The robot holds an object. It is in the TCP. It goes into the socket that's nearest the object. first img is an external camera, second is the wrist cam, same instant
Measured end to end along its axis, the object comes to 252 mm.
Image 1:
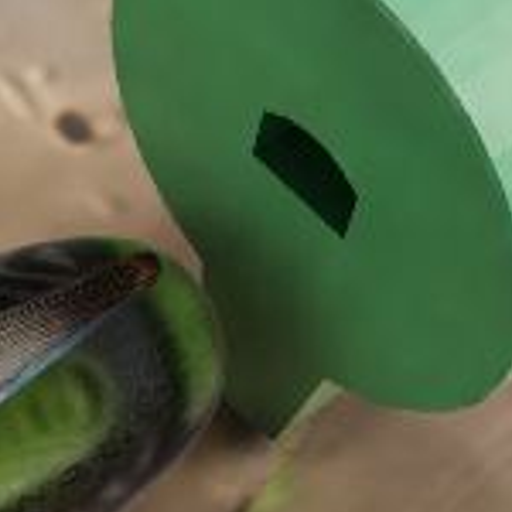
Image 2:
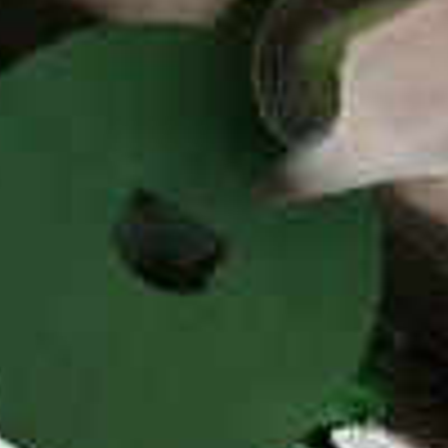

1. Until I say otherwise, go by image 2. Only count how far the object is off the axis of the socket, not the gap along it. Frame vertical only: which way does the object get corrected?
Toward the bottom
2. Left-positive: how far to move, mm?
3.9 mm
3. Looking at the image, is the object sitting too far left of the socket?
No
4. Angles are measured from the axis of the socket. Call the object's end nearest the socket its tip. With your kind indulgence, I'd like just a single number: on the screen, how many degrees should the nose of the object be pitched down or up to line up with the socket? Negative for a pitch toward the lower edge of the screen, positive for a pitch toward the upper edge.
-5°
